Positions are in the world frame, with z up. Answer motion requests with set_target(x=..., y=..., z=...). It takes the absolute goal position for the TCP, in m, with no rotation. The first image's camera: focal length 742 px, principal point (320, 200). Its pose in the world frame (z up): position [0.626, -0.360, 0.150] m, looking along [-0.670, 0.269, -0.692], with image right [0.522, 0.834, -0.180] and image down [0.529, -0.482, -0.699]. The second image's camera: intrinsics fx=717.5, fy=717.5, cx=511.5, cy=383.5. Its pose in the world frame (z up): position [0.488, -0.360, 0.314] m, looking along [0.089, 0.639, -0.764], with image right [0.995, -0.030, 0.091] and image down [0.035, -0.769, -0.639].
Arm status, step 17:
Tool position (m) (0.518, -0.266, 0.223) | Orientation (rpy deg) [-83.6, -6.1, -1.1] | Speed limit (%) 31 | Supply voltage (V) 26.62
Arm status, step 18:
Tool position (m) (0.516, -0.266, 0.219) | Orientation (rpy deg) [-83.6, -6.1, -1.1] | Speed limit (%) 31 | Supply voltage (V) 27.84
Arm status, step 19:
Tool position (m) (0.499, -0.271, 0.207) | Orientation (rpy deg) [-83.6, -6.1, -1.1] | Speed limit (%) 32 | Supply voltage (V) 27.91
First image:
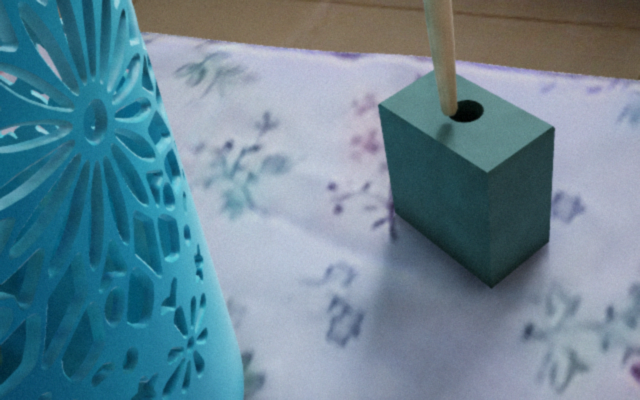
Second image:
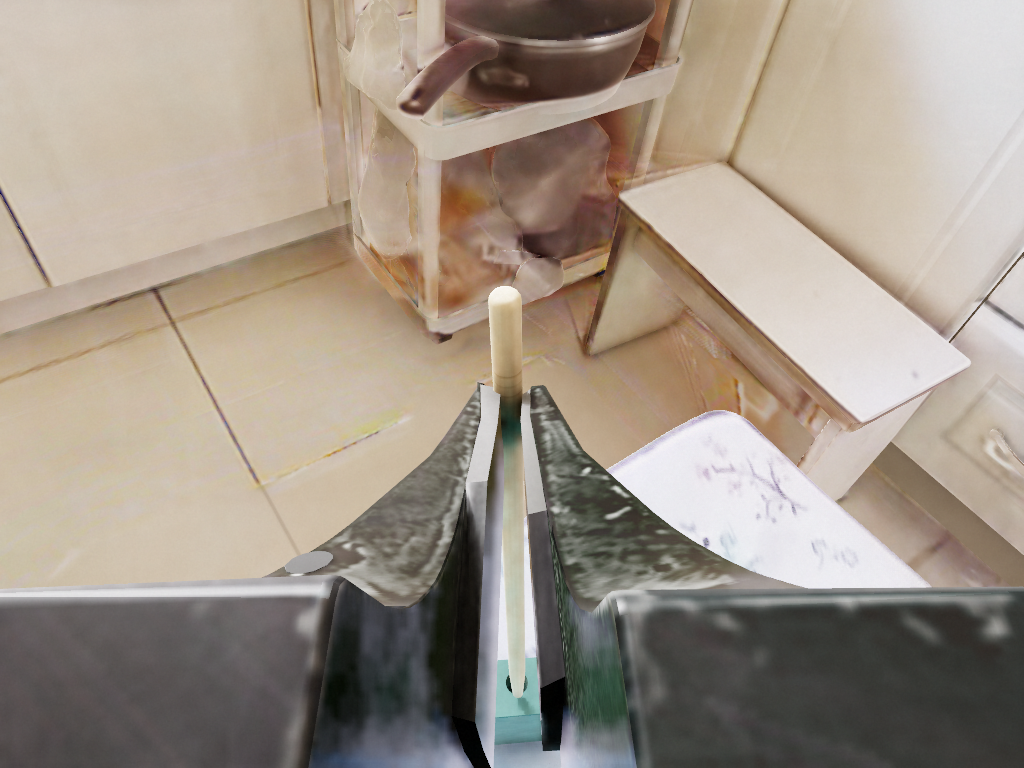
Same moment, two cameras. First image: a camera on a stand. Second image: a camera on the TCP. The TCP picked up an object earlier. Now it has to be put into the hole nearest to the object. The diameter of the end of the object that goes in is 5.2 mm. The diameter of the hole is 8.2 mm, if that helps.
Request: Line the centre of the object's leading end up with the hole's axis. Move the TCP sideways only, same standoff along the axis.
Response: set_target(x=0.499, y=-0.266, z=0.207)
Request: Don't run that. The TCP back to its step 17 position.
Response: set_target(x=0.518, y=-0.266, z=0.223)
